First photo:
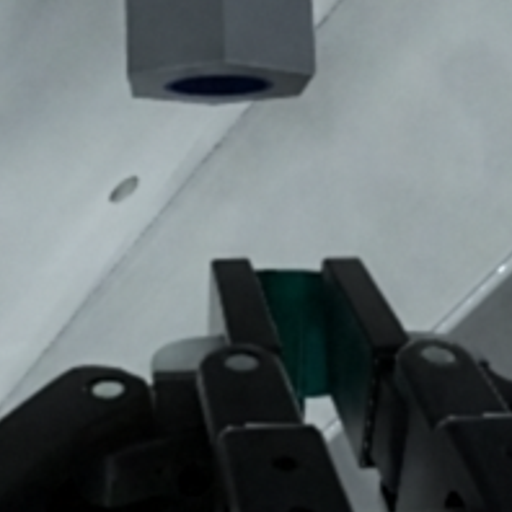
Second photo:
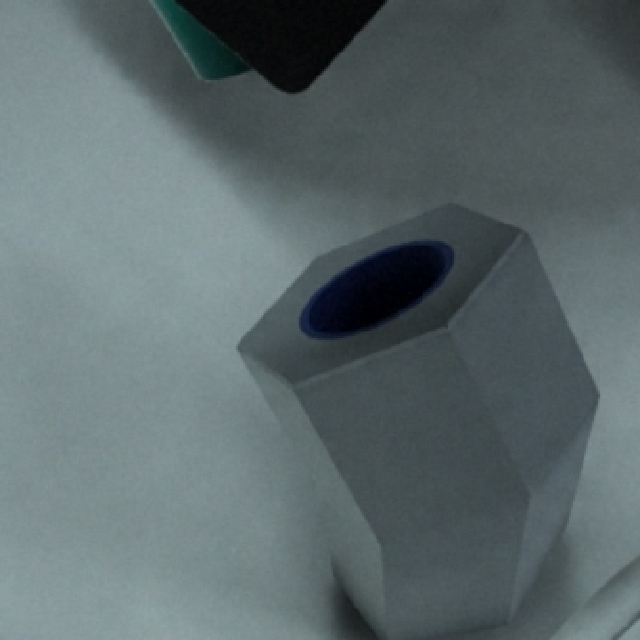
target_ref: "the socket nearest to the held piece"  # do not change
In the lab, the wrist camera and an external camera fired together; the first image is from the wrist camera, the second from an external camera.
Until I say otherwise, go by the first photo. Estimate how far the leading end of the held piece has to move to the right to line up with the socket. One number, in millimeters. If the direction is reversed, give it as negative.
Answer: -11.5

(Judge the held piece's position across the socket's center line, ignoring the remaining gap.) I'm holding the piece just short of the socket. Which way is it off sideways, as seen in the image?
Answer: Right.

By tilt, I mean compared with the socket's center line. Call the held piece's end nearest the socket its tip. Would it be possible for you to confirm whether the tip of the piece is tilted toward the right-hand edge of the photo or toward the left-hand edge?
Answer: It is tilted toward the right-hand edge.

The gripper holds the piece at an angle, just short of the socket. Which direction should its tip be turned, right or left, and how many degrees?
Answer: Left, 2 degrees

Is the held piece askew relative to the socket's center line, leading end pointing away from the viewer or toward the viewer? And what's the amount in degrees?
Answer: 1° away

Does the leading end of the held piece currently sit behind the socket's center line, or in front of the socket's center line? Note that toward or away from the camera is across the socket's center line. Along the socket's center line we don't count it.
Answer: in front

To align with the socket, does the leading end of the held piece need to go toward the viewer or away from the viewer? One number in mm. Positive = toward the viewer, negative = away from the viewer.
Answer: -2.9
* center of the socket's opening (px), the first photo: (219, 86)
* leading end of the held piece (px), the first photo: (285, 270)
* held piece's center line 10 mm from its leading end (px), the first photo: (284, 324)
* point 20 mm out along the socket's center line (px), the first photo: (222, 189)
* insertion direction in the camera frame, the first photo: [-0.02, -1.00, -0.06]
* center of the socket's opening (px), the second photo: (375, 288)
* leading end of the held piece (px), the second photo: (262, 46)
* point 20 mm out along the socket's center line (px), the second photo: (303, 147)
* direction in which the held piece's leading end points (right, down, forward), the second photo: [0.41, 0.77, 0.49]
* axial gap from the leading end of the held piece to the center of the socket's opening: 35.5 mm
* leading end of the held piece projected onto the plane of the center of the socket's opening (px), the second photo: (401, 320)
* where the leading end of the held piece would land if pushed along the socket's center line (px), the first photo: (280, 81)

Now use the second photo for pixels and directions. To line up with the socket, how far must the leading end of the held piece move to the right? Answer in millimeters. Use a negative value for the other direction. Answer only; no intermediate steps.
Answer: -1.0

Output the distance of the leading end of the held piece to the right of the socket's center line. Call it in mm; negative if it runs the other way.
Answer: +1.0

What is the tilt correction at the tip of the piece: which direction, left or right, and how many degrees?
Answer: Right, 2°

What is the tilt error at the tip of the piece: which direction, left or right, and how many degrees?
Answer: Left, 2°
